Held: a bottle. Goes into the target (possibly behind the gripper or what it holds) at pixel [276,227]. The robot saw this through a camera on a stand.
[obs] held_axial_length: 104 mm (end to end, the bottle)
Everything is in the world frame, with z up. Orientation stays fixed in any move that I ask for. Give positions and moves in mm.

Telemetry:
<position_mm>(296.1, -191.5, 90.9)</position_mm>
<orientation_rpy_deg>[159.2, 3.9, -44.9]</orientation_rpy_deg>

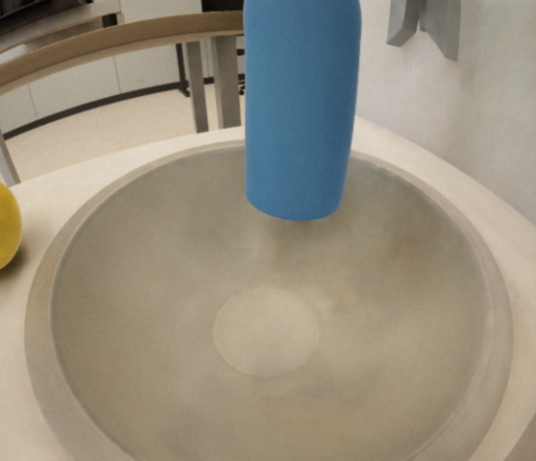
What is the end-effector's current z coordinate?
90.9 mm
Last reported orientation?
[159.2, 3.9, -44.9]
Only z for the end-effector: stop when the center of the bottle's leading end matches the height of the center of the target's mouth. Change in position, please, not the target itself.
(0.0, 0.0, -3.8)
